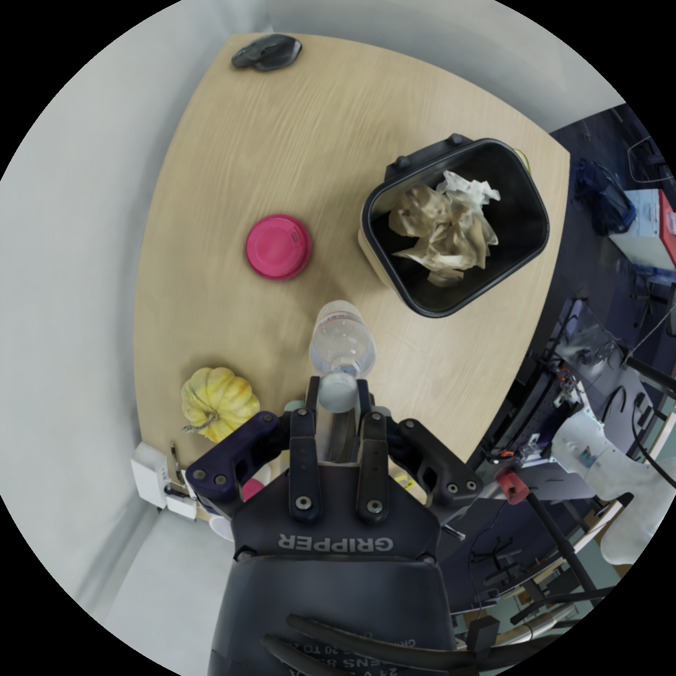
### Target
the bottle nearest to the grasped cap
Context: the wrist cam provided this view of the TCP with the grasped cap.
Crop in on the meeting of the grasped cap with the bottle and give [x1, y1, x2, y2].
[290, 330, 390, 430]
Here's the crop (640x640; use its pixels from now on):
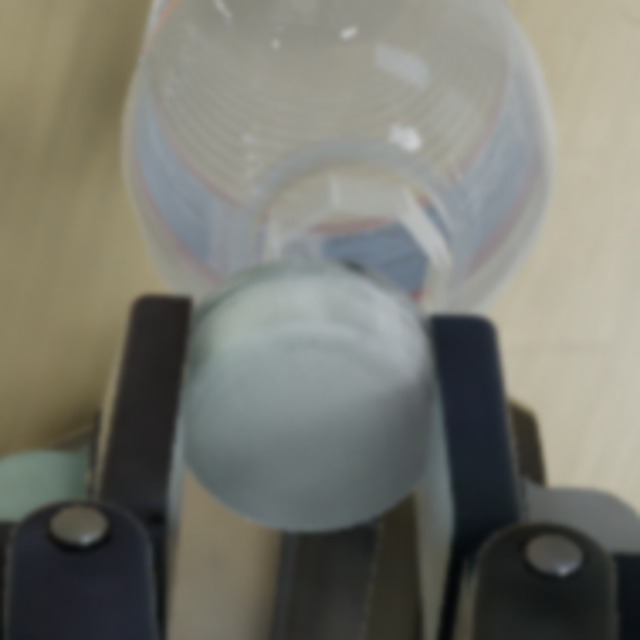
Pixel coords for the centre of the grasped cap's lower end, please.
(308, 368)
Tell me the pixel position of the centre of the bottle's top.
(354, 288)
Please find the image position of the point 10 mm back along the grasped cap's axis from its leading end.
(308, 422)
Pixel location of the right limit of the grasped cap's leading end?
(440, 359)
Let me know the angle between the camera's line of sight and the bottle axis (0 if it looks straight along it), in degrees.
25
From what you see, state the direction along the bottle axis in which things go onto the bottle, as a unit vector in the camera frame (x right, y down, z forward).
[-0.02, -0.29, 0.96]
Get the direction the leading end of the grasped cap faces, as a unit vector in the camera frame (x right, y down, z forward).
[0.00, -0.40, 0.92]
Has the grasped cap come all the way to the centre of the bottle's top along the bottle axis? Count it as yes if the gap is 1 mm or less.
no
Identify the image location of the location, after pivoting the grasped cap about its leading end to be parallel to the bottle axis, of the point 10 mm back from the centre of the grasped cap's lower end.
(310, 412)
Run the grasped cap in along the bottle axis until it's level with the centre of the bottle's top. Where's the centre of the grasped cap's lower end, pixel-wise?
(304, 291)
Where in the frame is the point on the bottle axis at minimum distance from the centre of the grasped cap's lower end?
(363, 364)
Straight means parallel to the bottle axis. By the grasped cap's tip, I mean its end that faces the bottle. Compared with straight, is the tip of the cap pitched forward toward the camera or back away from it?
The tip is pitched forward toward the camera.
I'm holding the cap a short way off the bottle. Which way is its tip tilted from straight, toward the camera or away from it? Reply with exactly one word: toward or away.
toward
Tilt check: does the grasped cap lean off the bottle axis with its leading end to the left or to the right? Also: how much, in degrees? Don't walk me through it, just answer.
2° right
